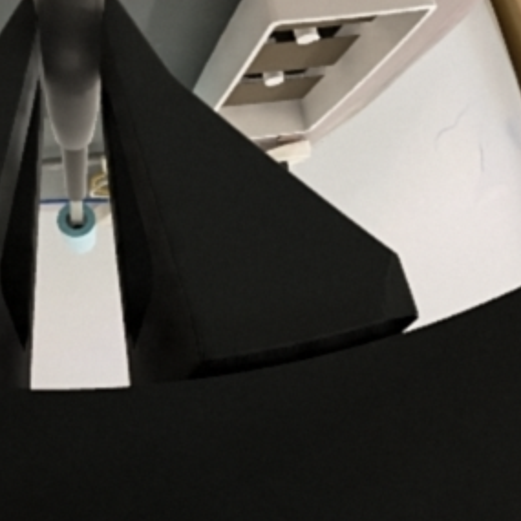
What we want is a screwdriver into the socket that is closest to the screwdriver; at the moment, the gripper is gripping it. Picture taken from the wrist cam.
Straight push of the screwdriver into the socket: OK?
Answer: No. Tilt the screwdriver's tail end 8° down in the image, pivoting on its leading end. Move the screwdriver 0.6 mm up in the image. Then guide it straight in.

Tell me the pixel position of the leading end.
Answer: (76, 219)

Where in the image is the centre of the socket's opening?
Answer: (76, 219)

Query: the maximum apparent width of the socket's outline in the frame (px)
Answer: 20 px

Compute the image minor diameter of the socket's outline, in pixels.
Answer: 19 px

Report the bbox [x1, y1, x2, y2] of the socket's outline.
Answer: [66, 210, 86, 228]

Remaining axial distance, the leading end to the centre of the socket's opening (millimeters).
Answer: Hard to tell from nearly end-on: about 0 to 18 mm. A look from the side would help.

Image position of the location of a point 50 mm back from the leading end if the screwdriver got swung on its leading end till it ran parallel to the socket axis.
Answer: (72, 191)
